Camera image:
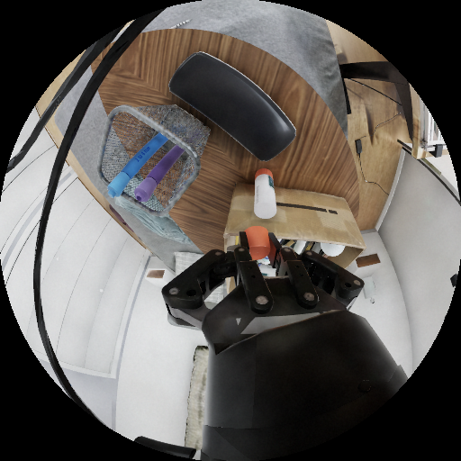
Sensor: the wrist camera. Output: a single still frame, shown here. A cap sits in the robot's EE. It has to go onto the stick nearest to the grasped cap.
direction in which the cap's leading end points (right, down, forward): [0.03, -0.76, 0.65]

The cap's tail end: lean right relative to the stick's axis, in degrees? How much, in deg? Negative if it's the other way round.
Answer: 6

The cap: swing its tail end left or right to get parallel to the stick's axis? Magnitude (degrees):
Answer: 6° left
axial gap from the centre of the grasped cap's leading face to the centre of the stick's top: 27.6 mm
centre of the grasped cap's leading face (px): [255, 234]

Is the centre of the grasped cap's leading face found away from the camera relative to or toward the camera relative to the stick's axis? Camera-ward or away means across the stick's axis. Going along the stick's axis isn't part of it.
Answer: away

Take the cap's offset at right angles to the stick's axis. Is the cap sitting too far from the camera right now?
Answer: Yes

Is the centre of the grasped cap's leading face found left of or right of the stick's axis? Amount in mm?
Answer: 10.5 mm left
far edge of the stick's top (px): [265, 218]
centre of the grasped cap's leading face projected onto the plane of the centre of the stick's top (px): [256, 216]
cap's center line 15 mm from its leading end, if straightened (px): [255, 245]

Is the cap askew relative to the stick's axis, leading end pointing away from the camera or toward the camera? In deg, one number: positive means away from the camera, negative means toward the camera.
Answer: 1

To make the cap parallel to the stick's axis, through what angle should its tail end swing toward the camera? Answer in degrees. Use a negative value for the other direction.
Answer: -1
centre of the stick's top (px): [265, 210]
